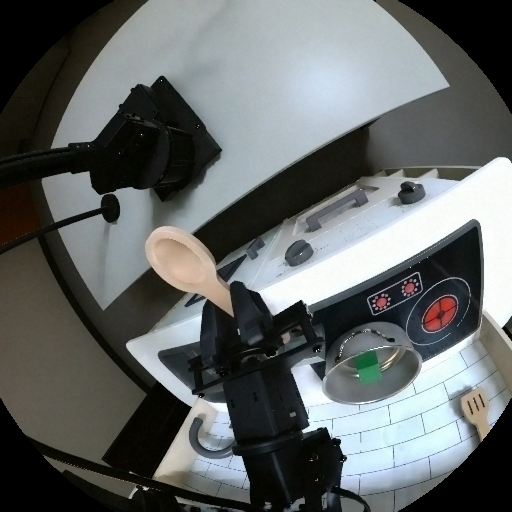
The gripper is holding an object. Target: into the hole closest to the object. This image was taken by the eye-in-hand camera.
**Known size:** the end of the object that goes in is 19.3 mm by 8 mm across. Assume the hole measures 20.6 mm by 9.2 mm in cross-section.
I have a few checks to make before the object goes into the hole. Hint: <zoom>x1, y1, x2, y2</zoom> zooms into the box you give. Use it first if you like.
<zoom>240, 290, 340, 390</zoom>
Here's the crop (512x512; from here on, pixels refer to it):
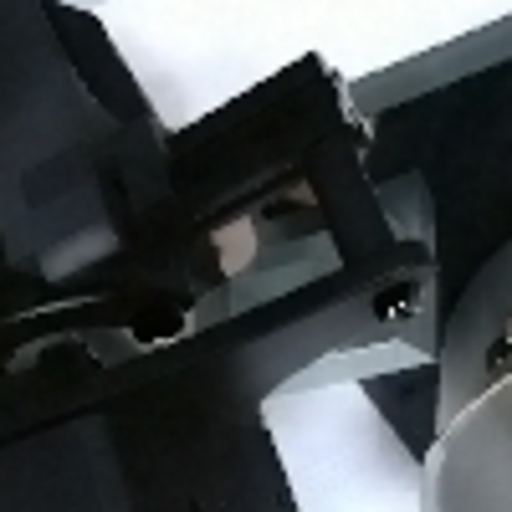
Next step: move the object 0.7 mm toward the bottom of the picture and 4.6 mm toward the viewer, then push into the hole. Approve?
Not yet. Tilt the object's back end 3 degrees toward the bottom of the picture and 3 degrees toward the viewer, pivoting on its leading end. Roll it 17 degrees clockwise, as seen from its back end. Then make that move, and guide it straight in.
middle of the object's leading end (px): [227, 259]
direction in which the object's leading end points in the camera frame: [0.60, 0.63, 0.49]
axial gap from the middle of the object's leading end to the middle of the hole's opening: 13.0 mm
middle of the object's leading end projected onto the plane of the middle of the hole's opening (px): [259, 277]
